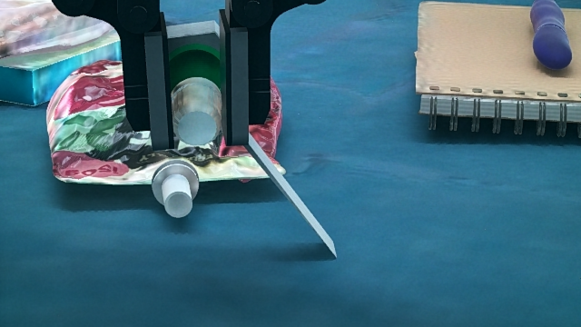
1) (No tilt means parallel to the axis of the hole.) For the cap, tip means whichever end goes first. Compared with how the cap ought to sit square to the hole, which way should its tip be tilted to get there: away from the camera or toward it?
Away from the camera
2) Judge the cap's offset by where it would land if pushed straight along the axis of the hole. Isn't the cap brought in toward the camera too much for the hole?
No
